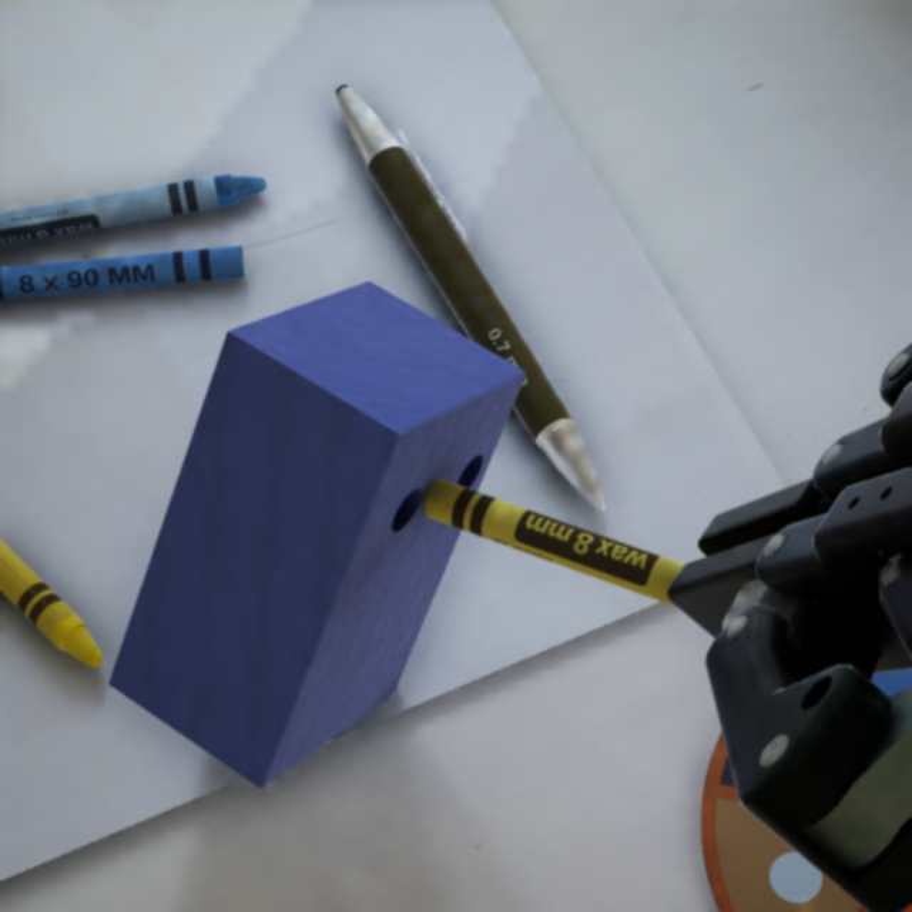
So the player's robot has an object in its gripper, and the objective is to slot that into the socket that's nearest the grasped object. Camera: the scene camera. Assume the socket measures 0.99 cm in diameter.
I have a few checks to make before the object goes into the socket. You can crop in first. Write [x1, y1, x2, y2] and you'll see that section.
[360, 390, 570, 600]
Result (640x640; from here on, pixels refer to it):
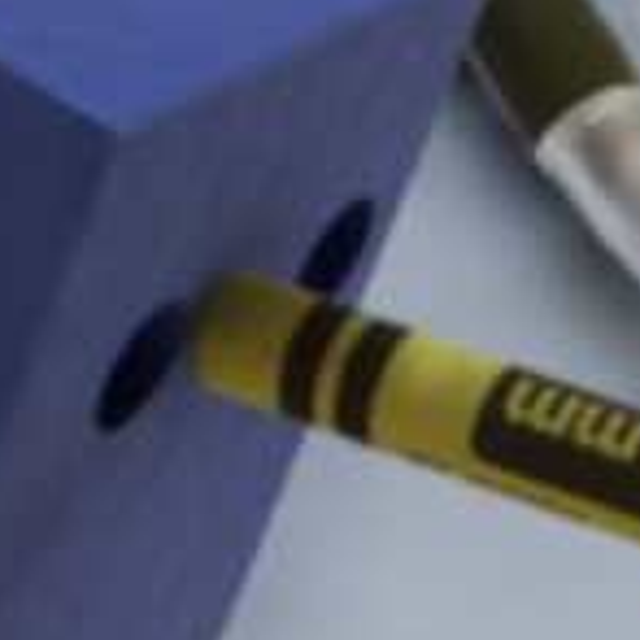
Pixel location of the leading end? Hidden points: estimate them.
[224, 328]
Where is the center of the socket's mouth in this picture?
[141, 366]
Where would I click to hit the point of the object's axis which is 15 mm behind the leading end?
[430, 401]
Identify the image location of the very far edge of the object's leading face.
[244, 340]
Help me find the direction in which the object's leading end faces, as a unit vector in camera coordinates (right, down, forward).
[-0.88, -0.30, 0.37]
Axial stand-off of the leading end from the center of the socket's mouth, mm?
2 mm
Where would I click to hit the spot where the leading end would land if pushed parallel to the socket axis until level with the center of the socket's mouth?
[204, 316]
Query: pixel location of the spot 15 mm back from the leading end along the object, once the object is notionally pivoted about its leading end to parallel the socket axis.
[415, 444]
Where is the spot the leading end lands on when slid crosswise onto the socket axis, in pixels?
[161, 378]
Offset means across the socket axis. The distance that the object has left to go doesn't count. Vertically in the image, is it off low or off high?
High
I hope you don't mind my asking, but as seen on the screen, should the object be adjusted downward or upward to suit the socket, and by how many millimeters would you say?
Downward, 5 mm
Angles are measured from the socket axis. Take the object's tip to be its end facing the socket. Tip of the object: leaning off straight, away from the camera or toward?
Away
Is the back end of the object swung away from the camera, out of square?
No
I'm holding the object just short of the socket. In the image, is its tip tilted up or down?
Down
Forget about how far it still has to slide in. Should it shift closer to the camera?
Yes
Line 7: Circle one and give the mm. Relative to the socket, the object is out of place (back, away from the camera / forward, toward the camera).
Back, away from the camera, 6 mm
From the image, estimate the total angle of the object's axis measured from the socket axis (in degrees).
12
